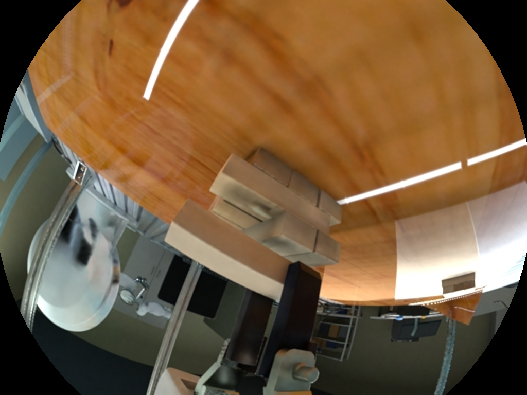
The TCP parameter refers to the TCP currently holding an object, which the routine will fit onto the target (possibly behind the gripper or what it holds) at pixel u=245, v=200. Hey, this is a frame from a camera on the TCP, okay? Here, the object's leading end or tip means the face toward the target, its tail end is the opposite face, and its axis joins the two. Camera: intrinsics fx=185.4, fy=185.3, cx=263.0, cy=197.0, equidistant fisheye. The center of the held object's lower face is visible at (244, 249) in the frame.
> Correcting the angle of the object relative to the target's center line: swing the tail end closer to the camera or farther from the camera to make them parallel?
Farther

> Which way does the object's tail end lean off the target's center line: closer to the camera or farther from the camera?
Closer

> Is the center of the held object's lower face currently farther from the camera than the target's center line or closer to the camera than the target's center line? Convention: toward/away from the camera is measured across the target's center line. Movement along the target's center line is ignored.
Farther

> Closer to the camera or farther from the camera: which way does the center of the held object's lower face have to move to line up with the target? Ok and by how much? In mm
Closer, 4 mm

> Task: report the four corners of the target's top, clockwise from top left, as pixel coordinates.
(221, 171), (286, 210), (263, 221), (208, 191)

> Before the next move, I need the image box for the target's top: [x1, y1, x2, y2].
[208, 171, 286, 221]

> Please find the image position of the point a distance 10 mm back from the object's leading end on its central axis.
(239, 265)

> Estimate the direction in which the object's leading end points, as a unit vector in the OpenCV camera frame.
[0.22, -0.65, 0.73]

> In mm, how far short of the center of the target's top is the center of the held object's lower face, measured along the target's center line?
25 mm

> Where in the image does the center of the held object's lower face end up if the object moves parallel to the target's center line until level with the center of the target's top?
(258, 209)

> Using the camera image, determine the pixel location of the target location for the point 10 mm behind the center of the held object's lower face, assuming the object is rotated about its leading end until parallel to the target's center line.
(238, 266)

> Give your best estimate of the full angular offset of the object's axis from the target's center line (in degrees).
15 degrees
